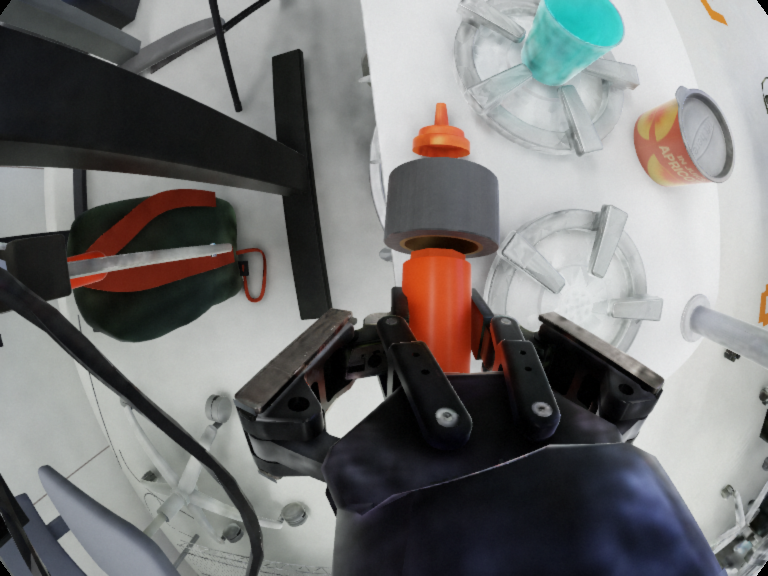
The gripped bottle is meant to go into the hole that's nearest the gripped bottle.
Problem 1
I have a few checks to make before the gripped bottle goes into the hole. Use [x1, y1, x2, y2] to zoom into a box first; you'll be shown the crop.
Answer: [360, 200, 520, 360]
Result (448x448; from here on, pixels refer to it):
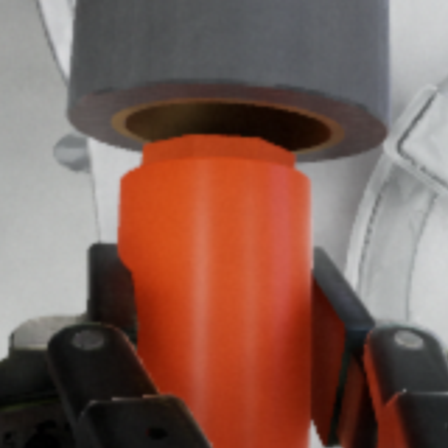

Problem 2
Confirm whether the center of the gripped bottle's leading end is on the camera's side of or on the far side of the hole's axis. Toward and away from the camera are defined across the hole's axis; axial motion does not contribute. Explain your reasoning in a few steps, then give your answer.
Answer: Leading end at (215, 158), hole at (227, 130)
Gap along the axis ≈ 3.5 mm
Pushed straight in, it lands at (216, 139)
Its miss has a component of 9.7 px away from the camera
Scale that way ≈ 1.3 px/mm
Offset = 9.7 / 1.3 = 7.5 mm
Final answer: far side

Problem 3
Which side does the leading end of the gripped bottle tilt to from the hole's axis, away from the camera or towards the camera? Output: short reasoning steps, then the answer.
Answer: If it were straight, the gripped bottle would be seen about 78° from end-on
It's seen about 74° from end-on
Its rear end leans 78 - 74 = 4° towards the camera, so its leading end points away from the camera
Final answer: away
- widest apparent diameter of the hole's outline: 207 px
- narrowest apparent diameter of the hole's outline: 51 px
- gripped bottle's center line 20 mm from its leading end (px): (213, 264)
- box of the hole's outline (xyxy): [124, 102, 331, 153]
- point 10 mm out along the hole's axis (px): (225, 185)
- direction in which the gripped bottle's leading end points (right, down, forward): [0.06, -0.98, 0.18]
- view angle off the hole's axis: 76 degrees
